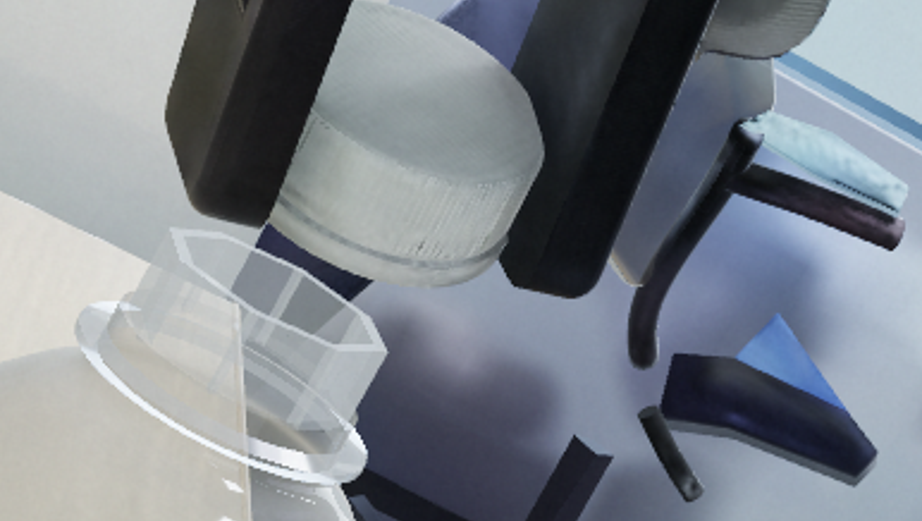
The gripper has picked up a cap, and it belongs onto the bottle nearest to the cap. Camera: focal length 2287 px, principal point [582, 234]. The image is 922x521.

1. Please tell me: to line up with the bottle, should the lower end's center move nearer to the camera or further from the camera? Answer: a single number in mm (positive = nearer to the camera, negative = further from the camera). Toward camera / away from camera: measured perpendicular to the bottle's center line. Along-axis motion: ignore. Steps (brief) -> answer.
Lower end at [365, 184], bottle at [278, 289]
Gap along the axis ≈ 12.2 mm
Pushed straight on, it lands at [304, 293]
Its miss has a component of 9.0 px further from the camera
Scale that way ≈ 2.59 px/mm
Offset = 9.0 / 2.59 = 3.5 mm
So: 3.5

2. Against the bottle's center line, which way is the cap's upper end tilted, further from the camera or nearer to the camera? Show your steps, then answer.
If it were straight, the cap would be seen about 79° from end-on
It's seen about 57° from end-on
Its upper end leans 79 - 57 = 22° nearer to the camera, so its lower end points further from the camera
So: Nearer

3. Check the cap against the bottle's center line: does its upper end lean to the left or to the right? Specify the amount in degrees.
Left, 2°

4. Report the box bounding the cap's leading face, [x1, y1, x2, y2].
[221, 87, 503, 289]

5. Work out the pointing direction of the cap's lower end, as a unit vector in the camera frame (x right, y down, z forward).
[-0.43, 0.73, 0.52]
